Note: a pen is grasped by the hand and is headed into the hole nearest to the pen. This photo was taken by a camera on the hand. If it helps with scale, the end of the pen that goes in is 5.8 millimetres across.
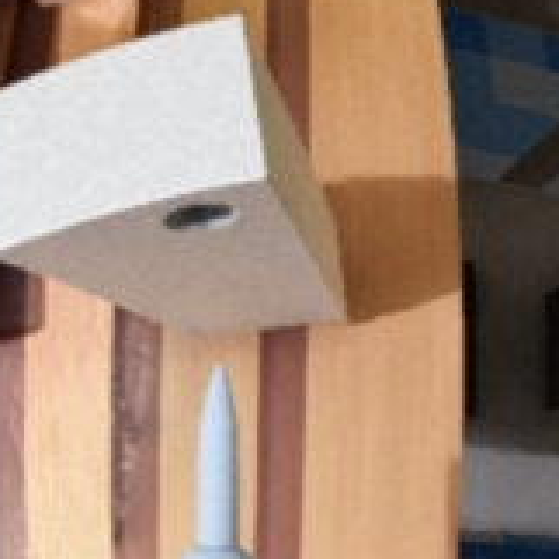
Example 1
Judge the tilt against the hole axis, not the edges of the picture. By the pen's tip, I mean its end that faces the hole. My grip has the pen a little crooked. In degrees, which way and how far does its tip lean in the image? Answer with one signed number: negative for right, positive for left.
-6.9°
